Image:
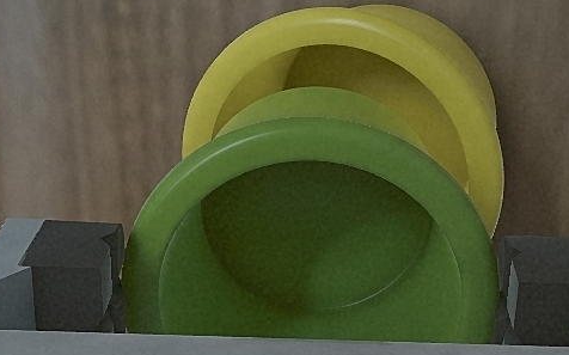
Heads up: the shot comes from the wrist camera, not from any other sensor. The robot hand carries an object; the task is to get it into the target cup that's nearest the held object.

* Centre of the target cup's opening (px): (335, 177)
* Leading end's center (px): (318, 203)
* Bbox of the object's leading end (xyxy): [195, 86, 439, 311]
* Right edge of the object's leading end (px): (440, 202)
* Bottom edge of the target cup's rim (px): (336, 299)
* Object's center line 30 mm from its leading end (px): (311, 284)
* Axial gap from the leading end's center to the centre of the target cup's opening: 7.7 mm
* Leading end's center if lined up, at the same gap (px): (322, 193)
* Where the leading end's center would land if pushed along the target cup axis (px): (331, 187)
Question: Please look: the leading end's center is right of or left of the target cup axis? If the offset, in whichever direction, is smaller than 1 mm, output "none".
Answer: none
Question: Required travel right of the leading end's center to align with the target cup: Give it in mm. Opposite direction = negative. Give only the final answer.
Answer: 0.7
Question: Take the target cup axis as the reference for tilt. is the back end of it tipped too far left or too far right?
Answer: right
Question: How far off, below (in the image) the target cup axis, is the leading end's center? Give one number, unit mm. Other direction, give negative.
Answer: 1.8
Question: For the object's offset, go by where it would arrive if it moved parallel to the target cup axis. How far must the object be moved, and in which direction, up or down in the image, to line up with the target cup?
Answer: 1.8 mm up
